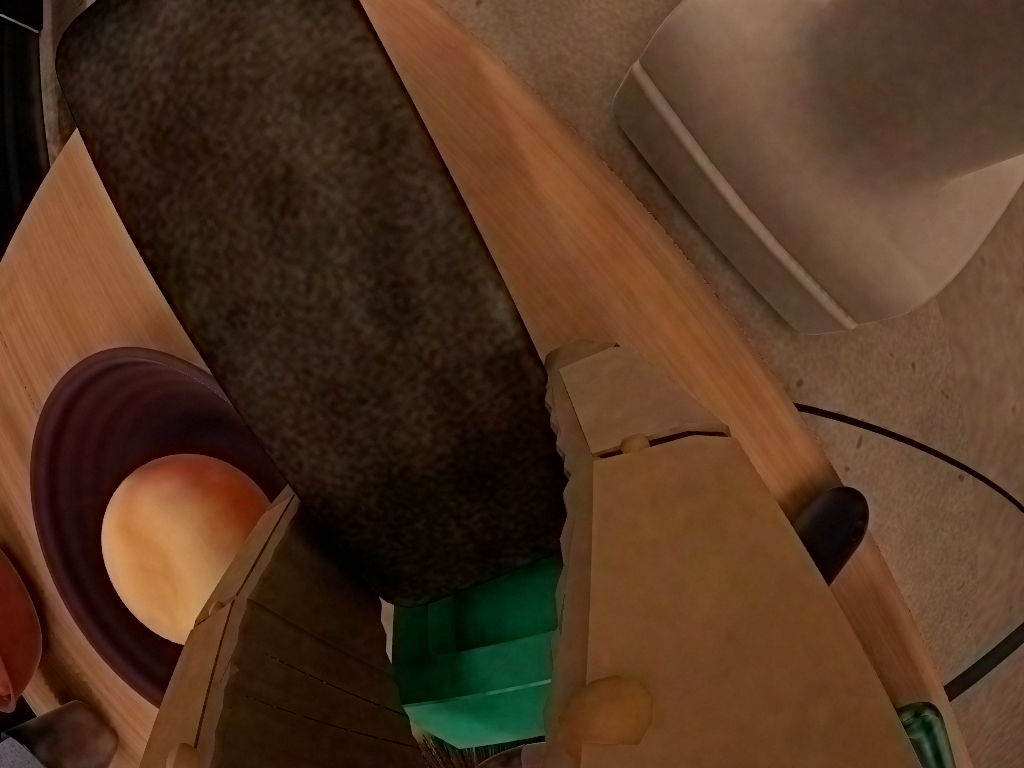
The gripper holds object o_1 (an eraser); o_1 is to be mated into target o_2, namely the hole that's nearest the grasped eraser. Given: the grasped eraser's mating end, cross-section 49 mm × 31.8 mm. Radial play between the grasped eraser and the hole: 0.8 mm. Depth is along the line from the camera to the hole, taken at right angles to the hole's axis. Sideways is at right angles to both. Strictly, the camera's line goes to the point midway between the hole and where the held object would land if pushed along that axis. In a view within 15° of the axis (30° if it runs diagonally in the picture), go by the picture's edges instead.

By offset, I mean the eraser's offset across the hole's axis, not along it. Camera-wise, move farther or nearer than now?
Nearer

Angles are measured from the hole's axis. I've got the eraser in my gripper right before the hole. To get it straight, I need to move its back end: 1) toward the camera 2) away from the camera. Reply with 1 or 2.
1

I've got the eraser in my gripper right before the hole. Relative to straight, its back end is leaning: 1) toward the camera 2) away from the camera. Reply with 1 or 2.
2

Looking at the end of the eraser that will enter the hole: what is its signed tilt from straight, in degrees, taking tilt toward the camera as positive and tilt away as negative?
10°

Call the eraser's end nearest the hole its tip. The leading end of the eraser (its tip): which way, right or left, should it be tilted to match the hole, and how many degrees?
Left, 2°

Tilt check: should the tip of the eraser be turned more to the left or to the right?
left

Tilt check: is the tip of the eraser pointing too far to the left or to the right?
right

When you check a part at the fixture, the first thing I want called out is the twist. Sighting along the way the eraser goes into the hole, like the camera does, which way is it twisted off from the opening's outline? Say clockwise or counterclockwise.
counterclockwise

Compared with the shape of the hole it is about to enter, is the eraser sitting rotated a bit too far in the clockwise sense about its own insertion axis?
No

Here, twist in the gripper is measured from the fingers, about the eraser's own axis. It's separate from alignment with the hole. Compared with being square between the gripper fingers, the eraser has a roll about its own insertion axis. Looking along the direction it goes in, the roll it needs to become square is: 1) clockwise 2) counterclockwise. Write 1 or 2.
1

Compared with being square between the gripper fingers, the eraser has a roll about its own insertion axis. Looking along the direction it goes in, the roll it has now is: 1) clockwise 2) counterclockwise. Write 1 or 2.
2
